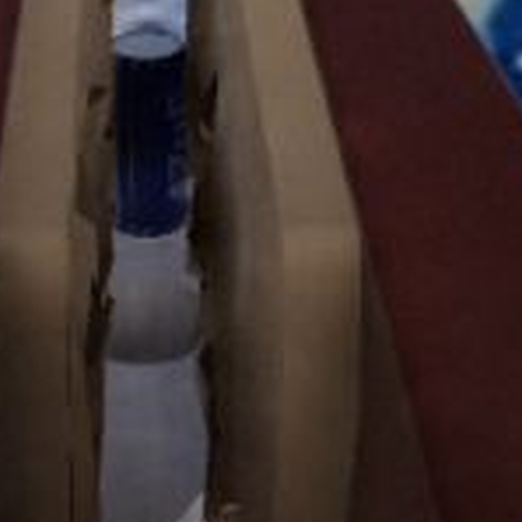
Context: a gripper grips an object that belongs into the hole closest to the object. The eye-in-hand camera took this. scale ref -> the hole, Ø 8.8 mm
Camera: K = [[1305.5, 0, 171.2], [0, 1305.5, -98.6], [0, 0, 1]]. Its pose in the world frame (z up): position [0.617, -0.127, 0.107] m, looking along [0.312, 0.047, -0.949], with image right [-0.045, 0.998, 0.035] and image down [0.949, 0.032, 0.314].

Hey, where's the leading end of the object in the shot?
[147, 222]
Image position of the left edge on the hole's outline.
[72, 318]
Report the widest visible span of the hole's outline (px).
140 px
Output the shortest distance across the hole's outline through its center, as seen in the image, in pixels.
86 px
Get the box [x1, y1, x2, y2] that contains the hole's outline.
[73, 278, 213, 364]
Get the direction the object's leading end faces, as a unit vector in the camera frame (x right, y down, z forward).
[0.00, 0.96, 0.28]
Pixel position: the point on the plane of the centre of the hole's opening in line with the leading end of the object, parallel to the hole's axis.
[145, 363]
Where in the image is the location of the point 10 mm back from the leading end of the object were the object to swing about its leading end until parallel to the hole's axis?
[149, 63]
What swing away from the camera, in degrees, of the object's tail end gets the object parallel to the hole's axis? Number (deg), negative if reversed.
-2
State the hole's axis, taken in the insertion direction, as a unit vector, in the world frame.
[1.00, 0.03, 0.00]
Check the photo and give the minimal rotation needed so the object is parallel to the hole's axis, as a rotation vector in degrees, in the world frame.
[0, 2, -1]
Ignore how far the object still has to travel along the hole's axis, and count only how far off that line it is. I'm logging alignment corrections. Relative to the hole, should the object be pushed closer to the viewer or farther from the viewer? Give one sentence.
It should be pushed farther from the viewer.
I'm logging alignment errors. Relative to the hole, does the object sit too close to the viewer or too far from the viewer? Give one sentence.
It sits too close to the viewer.
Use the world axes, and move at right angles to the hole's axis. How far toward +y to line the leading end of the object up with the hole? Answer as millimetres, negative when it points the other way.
0
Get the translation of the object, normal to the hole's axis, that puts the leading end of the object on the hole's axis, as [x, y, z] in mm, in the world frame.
[0.0, -0.1, -4.3]
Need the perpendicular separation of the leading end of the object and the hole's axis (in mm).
4 mm
